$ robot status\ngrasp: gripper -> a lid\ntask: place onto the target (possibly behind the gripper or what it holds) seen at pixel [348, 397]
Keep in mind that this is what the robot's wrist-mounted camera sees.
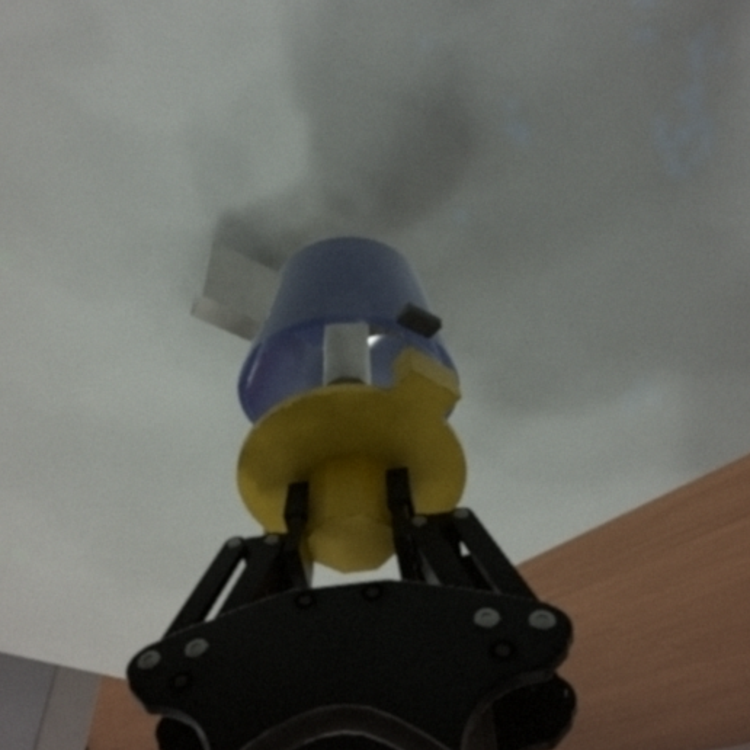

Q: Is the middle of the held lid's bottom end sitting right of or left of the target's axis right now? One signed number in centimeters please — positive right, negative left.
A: 0.05
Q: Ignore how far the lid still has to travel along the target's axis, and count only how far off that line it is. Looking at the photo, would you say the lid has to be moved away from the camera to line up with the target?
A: No
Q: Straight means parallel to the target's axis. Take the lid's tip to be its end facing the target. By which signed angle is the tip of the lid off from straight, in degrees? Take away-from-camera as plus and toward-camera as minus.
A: +12°
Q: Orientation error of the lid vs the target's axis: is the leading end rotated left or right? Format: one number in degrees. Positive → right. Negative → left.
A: -1
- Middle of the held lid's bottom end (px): (349, 455)
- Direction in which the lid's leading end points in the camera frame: [0.03, -0.62, 0.78]
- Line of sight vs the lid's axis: 42°
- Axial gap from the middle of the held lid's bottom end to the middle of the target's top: 1.06 cm
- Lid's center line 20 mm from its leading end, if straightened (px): (350, 510)
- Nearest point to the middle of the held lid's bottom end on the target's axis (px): (348, 424)
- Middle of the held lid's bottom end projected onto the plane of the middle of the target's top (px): (349, 429)
